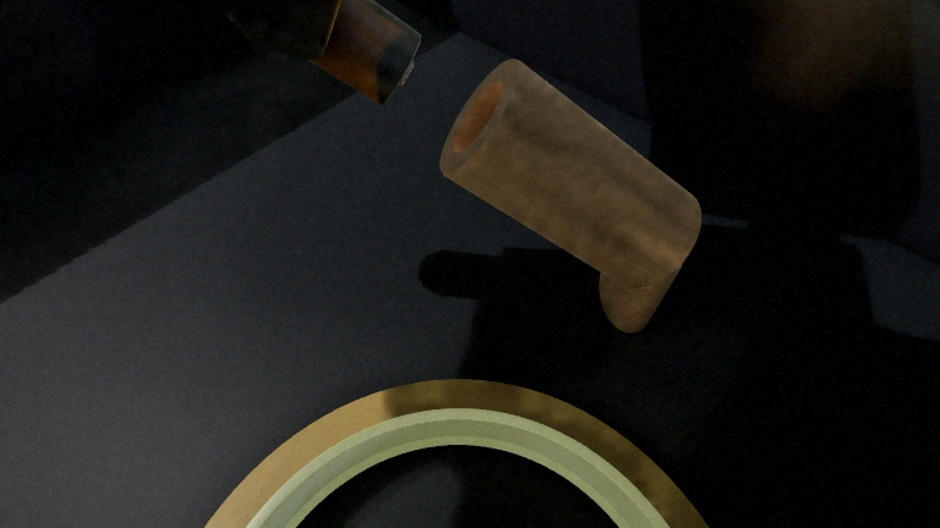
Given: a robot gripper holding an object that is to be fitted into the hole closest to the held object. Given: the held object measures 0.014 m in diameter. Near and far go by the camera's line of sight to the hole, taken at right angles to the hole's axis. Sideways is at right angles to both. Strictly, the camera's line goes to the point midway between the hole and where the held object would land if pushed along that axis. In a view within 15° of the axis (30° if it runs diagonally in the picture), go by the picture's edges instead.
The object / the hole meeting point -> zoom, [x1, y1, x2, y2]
[320, 0, 540, 220]
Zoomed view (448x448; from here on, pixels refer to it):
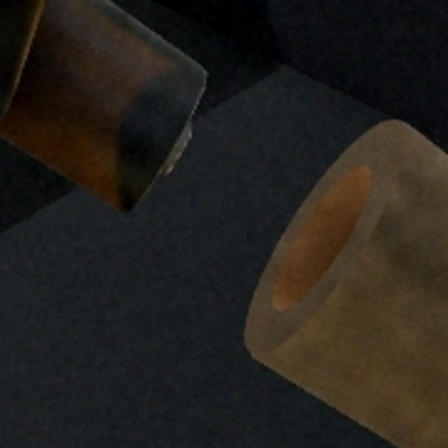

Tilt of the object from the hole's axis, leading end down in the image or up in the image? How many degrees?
Up, 0.8 degrees

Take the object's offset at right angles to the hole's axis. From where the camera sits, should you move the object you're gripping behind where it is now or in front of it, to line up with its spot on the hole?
In front

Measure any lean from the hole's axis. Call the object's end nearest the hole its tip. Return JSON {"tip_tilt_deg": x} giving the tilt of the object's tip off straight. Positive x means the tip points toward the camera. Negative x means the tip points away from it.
{"tip_tilt_deg": 2.2}
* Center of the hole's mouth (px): (319, 238)
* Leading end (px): (178, 152)
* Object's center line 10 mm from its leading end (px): (76, 84)
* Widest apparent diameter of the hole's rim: 169 px
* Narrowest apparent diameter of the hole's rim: 46 px
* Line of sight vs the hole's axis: 73.9 degrees
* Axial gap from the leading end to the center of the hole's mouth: 14.4 mm
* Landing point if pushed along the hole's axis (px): (310, 243)
